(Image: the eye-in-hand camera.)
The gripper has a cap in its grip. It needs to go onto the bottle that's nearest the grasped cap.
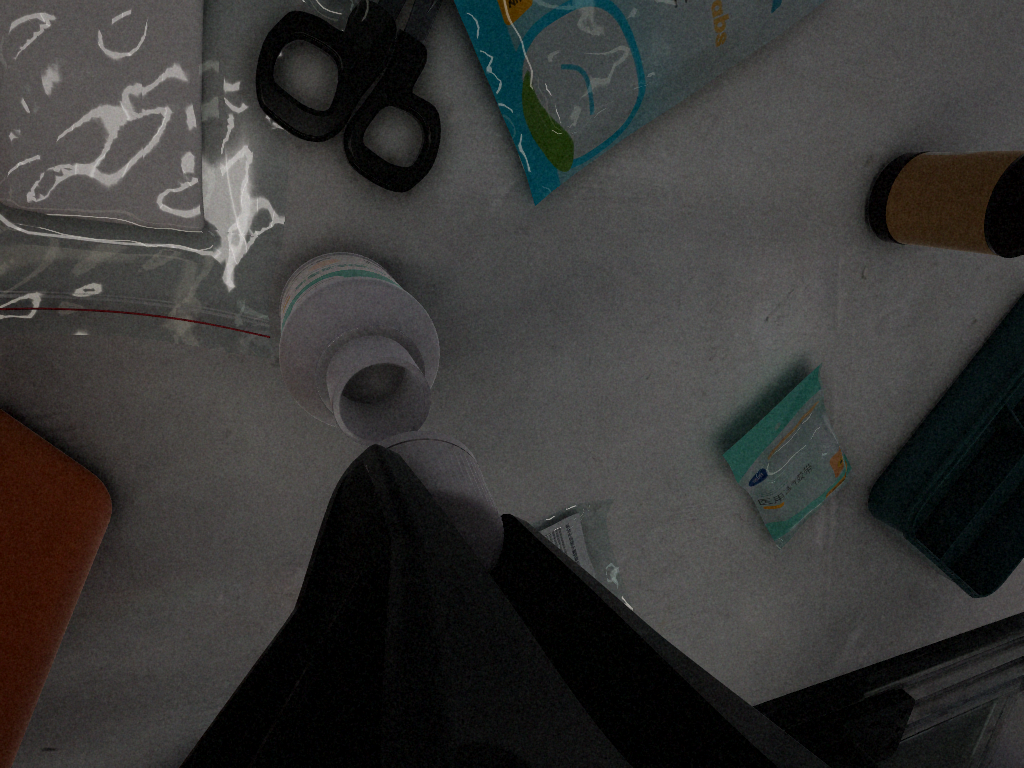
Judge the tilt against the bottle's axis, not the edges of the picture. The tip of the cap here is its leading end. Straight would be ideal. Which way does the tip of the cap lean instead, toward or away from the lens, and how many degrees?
Toward the lens, 5°
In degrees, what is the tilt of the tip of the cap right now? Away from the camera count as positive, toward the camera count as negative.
-5°
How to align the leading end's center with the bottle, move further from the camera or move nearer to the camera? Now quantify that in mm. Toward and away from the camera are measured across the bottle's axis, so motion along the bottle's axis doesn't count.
11.1 mm nearer
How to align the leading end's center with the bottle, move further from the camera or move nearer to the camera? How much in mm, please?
11.1 mm nearer
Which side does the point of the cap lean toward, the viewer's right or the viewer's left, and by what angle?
The viewer's right, 4°
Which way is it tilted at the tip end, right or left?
right
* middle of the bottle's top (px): x=383, y=403
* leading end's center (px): x=414, y=488
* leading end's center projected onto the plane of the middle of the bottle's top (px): x=395, y=443
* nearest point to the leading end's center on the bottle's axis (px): x=400, y=443
